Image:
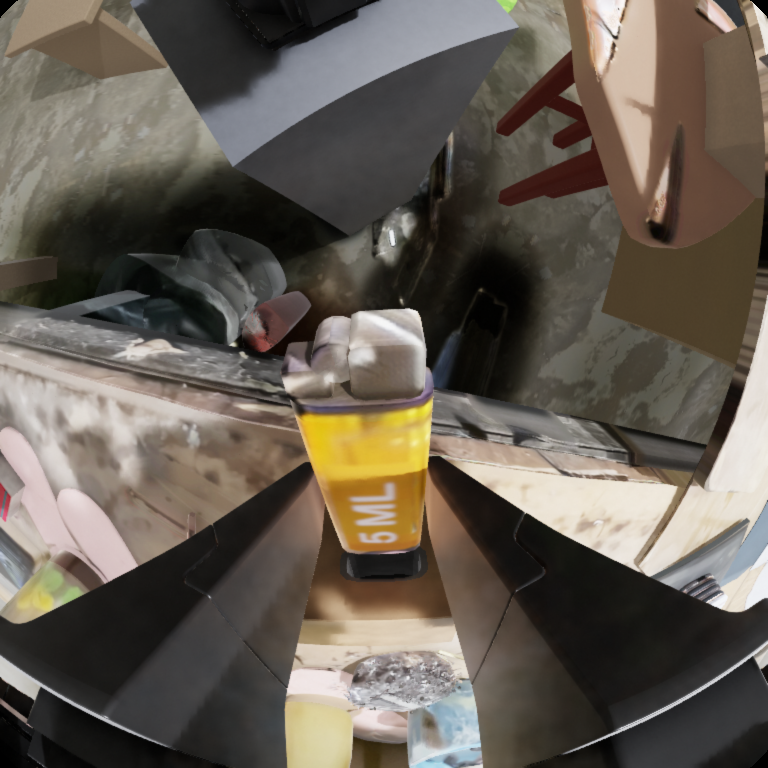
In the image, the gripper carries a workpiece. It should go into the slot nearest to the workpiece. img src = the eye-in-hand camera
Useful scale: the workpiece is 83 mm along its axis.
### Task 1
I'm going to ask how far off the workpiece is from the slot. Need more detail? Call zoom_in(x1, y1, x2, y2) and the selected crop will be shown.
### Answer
zoom_in(120, 240, 550, 670)
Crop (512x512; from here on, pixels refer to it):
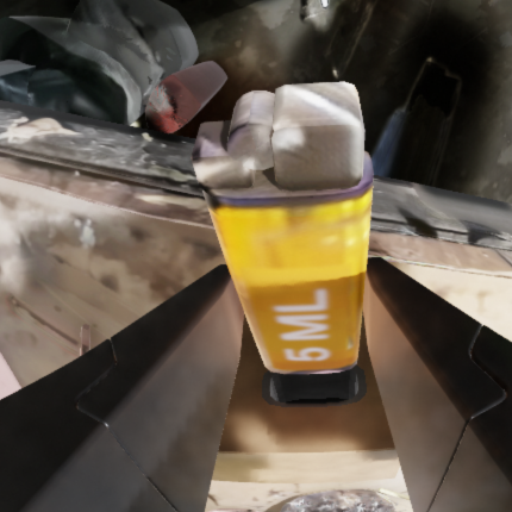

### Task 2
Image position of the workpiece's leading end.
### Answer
(310, 356)

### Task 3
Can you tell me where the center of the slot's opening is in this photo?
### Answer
(313, 385)

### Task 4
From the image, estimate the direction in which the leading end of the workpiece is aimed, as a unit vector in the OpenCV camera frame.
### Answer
[0.04, 0.73, 0.68]

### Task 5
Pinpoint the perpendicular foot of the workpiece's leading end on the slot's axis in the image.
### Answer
(310, 356)

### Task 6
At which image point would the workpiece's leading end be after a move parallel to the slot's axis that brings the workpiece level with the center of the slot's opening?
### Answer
(314, 385)

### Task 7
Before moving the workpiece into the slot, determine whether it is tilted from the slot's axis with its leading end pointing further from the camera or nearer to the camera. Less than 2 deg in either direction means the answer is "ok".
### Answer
further

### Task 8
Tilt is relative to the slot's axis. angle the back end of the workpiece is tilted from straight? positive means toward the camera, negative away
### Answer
+7°

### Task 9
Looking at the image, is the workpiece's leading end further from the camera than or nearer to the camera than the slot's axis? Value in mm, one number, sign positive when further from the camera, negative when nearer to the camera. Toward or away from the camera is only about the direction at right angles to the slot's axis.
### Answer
-0.1

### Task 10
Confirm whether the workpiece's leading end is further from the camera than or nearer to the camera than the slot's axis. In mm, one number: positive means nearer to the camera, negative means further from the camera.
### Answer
0.1
